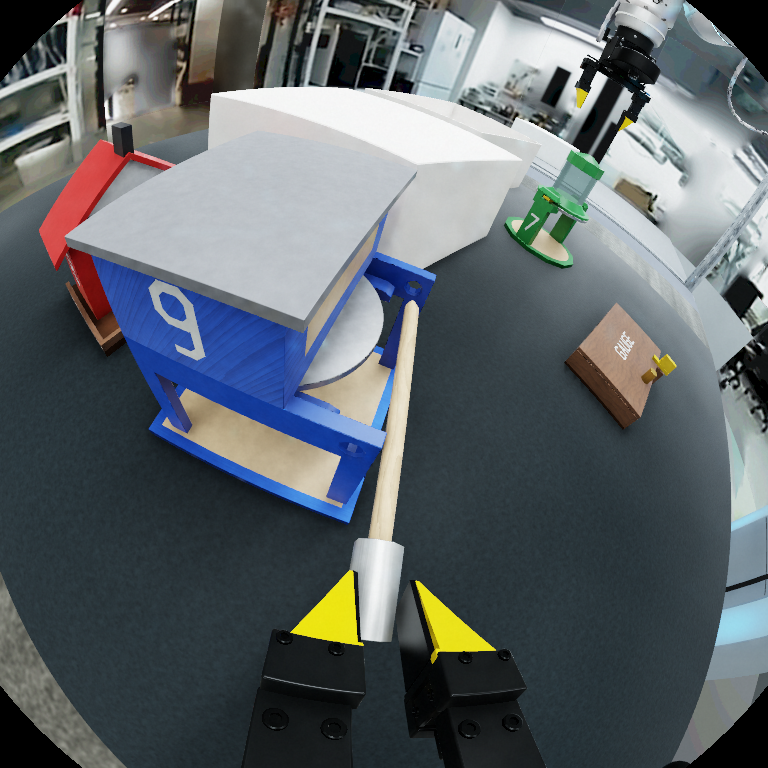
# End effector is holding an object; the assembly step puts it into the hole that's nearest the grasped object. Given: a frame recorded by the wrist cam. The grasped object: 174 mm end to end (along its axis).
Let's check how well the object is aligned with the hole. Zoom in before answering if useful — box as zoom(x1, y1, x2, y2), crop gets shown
zoom(350, 260, 450, 360)
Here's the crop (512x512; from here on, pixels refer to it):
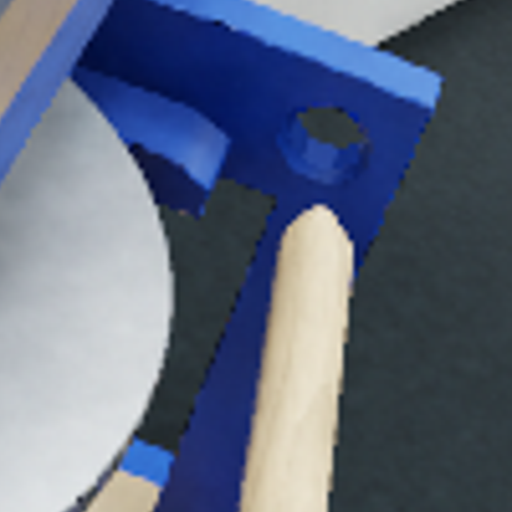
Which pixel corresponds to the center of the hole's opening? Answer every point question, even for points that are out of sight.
(325, 143)
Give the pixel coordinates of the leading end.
(319, 217)
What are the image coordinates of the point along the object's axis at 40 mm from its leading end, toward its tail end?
(289, 454)
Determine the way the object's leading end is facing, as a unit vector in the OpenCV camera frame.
[0.14, -0.77, 0.62]
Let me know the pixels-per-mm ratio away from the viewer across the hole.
6.2
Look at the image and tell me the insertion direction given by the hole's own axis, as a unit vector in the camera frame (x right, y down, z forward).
[0.28, -0.76, 0.59]
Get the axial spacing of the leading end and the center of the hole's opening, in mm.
19.0 mm
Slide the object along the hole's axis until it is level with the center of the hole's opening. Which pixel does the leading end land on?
(352, 130)
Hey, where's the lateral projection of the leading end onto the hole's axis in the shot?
(291, 231)
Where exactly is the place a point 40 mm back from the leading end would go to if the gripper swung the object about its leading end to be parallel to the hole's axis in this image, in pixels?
(234, 450)
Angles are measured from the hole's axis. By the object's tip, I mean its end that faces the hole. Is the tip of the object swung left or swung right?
It's swung left.
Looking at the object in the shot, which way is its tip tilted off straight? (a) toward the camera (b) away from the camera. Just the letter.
b
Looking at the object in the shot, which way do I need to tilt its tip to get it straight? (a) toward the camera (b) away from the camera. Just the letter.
a
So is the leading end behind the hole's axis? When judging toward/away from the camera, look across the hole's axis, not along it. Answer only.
No
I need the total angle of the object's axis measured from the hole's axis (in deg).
8.2 degrees
